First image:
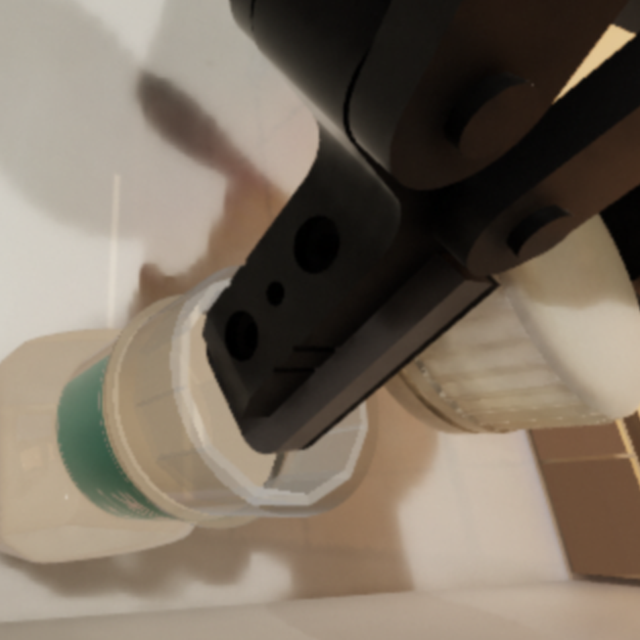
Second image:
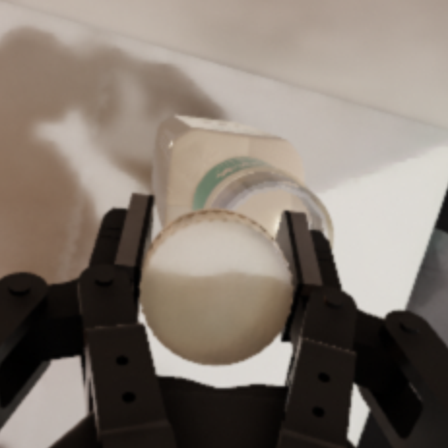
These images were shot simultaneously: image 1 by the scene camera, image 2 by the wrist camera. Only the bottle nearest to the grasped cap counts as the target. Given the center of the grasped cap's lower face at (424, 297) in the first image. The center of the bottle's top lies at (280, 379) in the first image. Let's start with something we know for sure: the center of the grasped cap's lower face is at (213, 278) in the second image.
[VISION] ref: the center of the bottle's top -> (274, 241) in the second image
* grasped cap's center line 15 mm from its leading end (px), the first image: (532, 267)
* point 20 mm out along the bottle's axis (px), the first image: (383, 345)
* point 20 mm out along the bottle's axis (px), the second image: (291, 259)
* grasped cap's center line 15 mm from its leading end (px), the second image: (216, 291)
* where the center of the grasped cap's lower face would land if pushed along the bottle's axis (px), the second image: (207, 264)
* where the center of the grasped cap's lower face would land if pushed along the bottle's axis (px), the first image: (358, 323)
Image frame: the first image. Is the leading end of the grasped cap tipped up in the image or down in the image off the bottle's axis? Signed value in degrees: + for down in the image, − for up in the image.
-6
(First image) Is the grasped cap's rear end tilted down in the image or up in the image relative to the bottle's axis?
down
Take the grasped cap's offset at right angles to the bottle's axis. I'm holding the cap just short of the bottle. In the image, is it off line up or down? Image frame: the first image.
up
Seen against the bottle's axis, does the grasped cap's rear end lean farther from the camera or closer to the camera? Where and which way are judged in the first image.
farther
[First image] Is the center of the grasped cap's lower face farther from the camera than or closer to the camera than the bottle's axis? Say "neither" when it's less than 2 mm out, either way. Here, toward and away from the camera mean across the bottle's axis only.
farther
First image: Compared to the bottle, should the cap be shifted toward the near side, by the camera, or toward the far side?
Toward the near side, 21.8 mm.
